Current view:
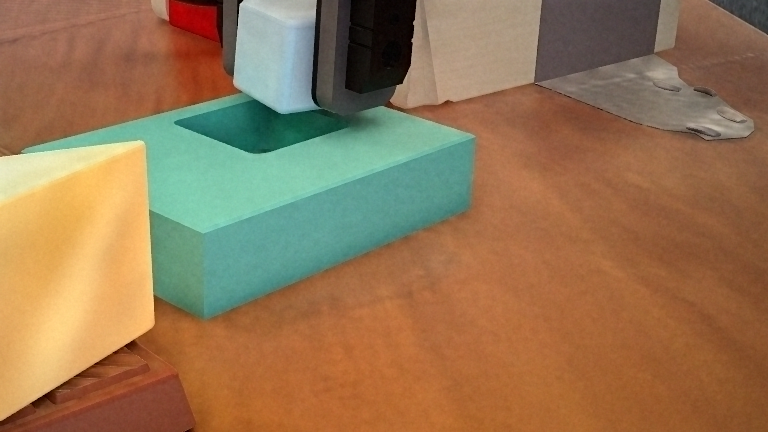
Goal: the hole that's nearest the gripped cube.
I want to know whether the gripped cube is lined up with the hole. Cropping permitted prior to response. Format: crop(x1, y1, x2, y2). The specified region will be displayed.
crop(140, 0, 530, 390)
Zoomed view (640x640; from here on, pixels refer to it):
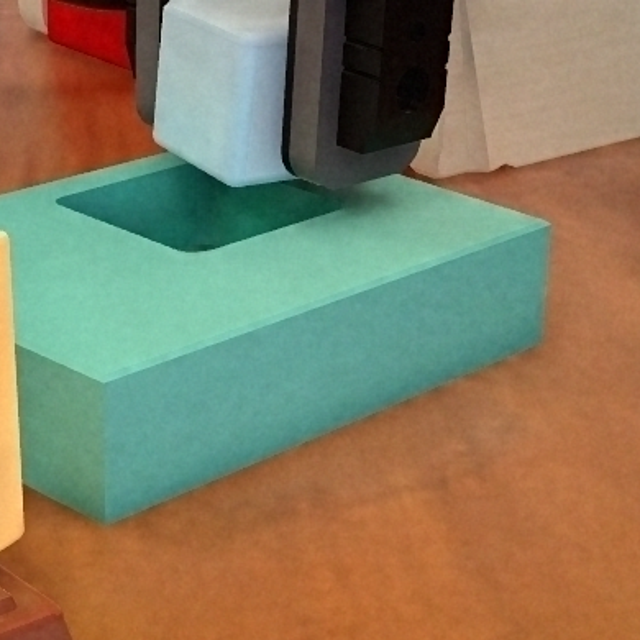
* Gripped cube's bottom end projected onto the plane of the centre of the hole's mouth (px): (266, 184)
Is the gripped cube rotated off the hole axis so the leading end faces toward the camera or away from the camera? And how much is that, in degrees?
0°
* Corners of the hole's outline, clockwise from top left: (46, 200), (207, 157), (352, 206), (192, 255)
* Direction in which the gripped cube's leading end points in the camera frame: [-0.06, 0.92, 0.38]
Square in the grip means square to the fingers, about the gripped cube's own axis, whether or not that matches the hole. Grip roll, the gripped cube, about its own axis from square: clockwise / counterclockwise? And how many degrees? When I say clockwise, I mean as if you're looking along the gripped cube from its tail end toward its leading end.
Clockwise, 14°
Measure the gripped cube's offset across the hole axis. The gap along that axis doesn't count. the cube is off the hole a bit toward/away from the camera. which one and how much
away, 9.2 mm
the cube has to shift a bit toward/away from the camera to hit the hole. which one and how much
toward, 9.2 mm
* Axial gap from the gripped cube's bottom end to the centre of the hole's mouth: 4.4 mm
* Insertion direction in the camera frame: [-0.05, 0.92, 0.39]
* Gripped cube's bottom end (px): (267, 156)
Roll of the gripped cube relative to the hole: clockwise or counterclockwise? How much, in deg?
Clockwise, 14°
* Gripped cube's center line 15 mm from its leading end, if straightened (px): (269, 55)
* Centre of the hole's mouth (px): (200, 203)
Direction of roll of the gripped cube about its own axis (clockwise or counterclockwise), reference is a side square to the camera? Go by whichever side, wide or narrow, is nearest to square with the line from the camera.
Counterclockwise
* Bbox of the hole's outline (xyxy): [46, 157, 352, 255]
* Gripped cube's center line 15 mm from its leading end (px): (270, 55)
